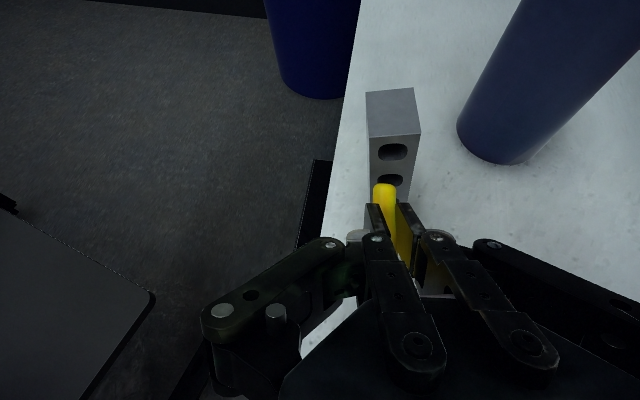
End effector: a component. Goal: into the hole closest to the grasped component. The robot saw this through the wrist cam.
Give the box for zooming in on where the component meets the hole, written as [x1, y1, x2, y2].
[340, 150, 440, 250]
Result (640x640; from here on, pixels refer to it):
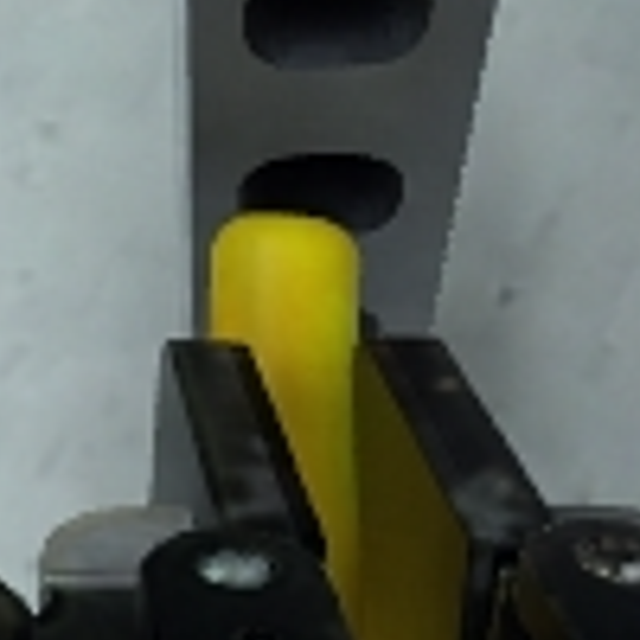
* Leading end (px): [285, 226]
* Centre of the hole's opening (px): [319, 198]
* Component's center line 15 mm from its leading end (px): [284, 394]
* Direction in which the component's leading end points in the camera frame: [0.06, -0.96, 0.27]
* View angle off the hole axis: 58.6°
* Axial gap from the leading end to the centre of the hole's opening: 0.0060 m
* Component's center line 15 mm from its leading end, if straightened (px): [300, 380]
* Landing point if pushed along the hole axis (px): [279, 167]
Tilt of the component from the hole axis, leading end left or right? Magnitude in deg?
Right, 5.7°
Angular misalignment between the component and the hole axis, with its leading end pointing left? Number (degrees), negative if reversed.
-5.7
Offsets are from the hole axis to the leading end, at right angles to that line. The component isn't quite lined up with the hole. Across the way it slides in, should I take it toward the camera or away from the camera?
away
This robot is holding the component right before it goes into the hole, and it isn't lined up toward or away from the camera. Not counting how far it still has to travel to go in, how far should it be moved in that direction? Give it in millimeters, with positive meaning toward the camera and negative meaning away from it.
-6.0 mm
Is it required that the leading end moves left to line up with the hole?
No
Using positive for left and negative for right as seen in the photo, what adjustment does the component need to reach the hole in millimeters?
-3.2 mm
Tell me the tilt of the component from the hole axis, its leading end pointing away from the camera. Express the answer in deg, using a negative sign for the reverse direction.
-11.9
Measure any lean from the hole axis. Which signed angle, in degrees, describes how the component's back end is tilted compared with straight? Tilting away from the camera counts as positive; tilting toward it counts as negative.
+11.9°
